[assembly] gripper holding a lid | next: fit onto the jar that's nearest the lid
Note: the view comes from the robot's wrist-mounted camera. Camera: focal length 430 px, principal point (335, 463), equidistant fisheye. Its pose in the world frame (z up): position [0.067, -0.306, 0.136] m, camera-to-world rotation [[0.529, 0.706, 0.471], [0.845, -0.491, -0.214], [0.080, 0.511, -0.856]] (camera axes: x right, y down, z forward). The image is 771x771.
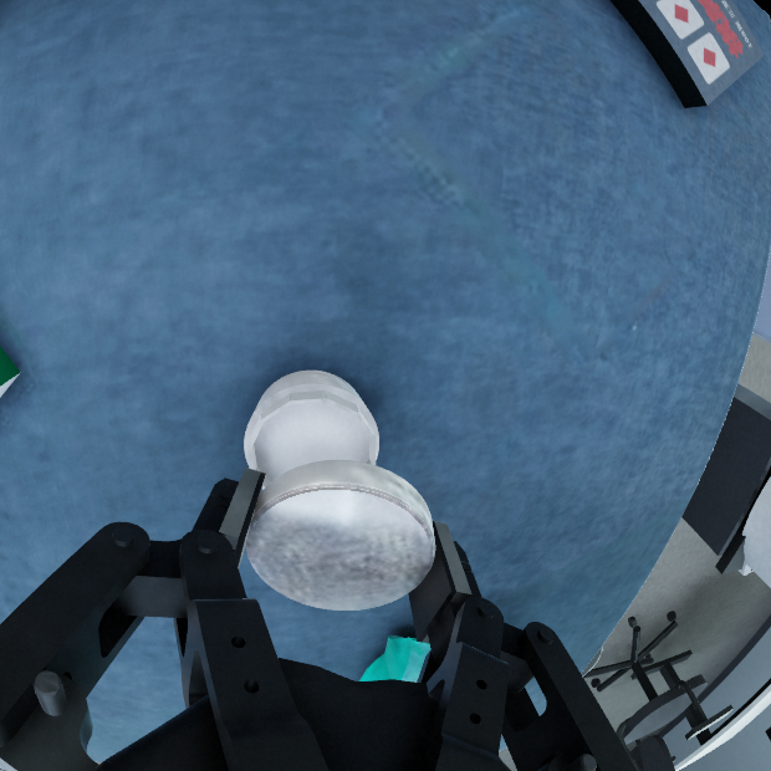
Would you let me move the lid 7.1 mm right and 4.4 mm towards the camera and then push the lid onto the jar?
No. That move goes the wrong way. Tilt the lid's tail end 8° right and 5° towards the camera, pivoting on its leading end. Move the lid 7.1 mm left and 4.4 mm towards the camera. Then slide it straight on.
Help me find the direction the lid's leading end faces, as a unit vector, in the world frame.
[-0.01, 0.17, -0.99]
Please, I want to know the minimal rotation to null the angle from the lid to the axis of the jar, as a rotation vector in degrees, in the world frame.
[-10, -1, 0]
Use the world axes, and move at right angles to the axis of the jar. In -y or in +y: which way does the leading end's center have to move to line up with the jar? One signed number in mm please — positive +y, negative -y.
-4.2
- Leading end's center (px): (341, 530)
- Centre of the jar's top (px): (312, 458)
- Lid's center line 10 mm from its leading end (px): (339, 554)
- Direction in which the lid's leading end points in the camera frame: [0.06, -0.60, 0.80]
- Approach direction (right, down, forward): [-0.08, -0.51, 0.86]
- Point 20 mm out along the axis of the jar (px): (314, 487)
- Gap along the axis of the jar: 39.0 mm
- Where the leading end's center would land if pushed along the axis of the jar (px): (332, 466)
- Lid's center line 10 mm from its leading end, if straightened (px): (344, 552)
